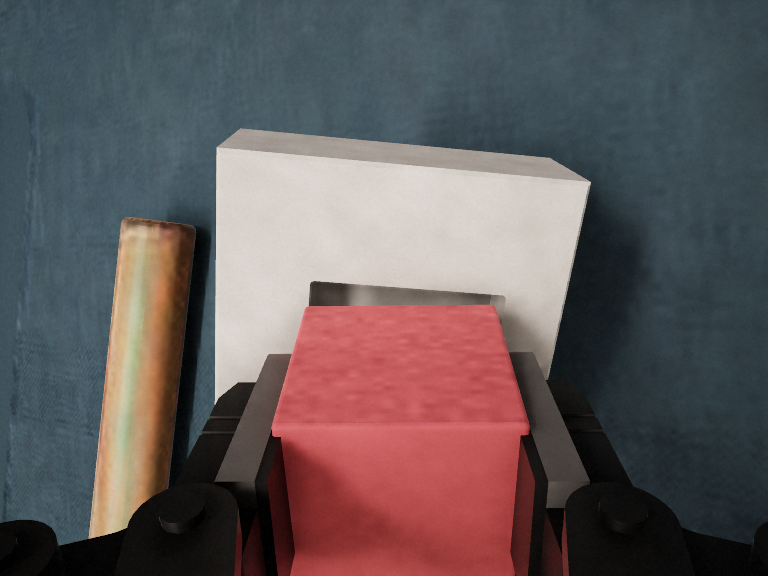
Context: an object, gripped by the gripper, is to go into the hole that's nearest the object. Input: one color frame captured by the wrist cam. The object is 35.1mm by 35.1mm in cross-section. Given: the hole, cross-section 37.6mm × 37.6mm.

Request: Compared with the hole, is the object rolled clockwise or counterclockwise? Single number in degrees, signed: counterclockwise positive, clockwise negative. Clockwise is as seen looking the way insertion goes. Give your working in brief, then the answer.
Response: Across its leading end, its midline runs from (311, 383) to (490, 382)
Matched to the hole, that would run from (311, 374) to (489, 392)
So it's rolled about 7° counterclockwise
Final answer: 7
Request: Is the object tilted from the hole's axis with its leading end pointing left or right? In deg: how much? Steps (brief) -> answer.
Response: Leading end at (400, 383)
30 mm back along its center line: (401, 495)
If it were straight, that would be at (415, 482)
The difference has a component of 16.1 px left
At about 6.53 px/mm, that's 16.1 / 6.53 = 2.5 mm
Its back end leans asin(2.5 / 30) = 5° that way, so its leading end points right
Final answer: right, 5°
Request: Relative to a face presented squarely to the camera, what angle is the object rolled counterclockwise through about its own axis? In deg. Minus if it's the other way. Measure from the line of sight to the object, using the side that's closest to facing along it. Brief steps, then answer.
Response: Across its leading end, its midline runs from (311, 383) to (490, 382)
Square to the camera, that would run from (311, 383) to (490, 383)
So it's rolled about 0°
Final answer: 0
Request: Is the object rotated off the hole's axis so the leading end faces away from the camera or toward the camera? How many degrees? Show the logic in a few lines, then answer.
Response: If it were straight, the object would be seen about 30° from end-on
It's seen about 35° from end-on
Its back end leans 35 - 30 = 5° away from the camera, so its leading end points toward the camera
Final answer: toward, 5°
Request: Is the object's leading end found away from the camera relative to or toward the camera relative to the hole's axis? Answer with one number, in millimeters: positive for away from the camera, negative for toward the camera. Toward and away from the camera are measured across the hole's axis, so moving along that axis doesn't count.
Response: 0.3
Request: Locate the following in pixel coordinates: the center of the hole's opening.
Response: (398, 375)
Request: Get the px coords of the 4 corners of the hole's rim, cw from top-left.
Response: (310, 280), (506, 295), (476, 458), (299, 449)
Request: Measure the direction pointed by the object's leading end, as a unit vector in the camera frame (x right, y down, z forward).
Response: [0.02, -0.44, 0.90]
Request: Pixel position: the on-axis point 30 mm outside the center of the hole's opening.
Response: (412, 469)
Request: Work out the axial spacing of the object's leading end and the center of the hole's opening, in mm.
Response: 2.7 mm
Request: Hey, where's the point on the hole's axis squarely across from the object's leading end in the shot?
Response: (399, 382)
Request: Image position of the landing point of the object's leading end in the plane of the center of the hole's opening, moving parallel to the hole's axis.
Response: (399, 376)
